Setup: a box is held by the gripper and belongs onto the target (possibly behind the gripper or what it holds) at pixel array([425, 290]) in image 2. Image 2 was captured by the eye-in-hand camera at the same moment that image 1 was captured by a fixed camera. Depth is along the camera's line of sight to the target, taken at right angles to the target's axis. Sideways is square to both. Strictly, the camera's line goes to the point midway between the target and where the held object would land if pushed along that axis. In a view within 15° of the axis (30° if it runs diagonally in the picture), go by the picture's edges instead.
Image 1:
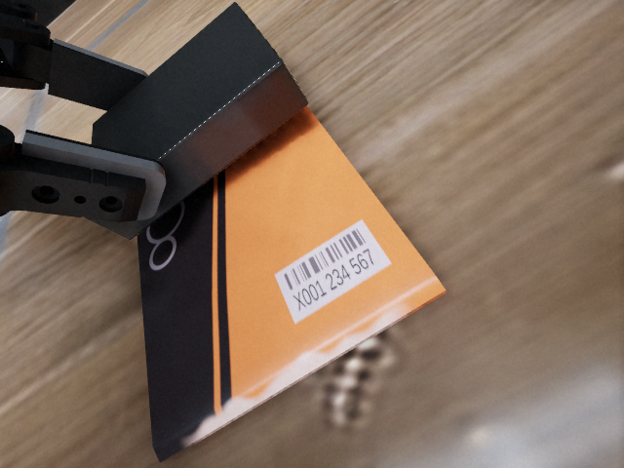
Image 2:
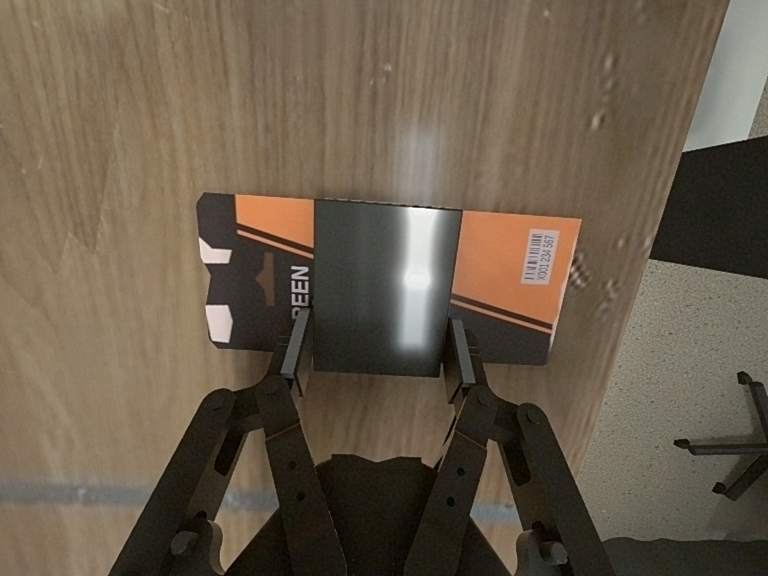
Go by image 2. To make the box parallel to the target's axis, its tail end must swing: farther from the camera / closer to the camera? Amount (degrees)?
1° closer

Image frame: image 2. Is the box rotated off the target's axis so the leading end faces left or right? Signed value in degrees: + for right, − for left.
+1

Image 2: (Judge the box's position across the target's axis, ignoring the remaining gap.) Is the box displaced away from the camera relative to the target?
No

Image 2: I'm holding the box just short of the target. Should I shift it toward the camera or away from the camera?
I should shift it away from the camera.

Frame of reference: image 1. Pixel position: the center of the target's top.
[218, 178]

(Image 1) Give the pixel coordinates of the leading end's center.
[201, 130]

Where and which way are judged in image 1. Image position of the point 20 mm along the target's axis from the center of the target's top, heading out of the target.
[182, 146]

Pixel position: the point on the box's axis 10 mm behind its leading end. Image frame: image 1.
[184, 114]

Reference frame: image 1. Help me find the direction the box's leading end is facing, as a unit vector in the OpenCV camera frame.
[0.46, 0.45, 0.77]

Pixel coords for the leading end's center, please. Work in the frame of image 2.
[382, 286]

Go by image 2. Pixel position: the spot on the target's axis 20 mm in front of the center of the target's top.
[431, 300]

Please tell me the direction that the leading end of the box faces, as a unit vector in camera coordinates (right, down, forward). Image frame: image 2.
[-0.02, -0.28, 0.96]

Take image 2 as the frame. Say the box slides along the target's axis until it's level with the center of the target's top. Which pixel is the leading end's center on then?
[381, 283]

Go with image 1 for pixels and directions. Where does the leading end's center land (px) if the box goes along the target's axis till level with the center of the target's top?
[211, 141]

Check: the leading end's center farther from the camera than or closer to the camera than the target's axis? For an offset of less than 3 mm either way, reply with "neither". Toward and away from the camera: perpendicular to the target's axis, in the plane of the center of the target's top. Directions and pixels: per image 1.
Farther

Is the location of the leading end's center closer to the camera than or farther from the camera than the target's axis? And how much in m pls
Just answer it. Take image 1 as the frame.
0.024 m farther
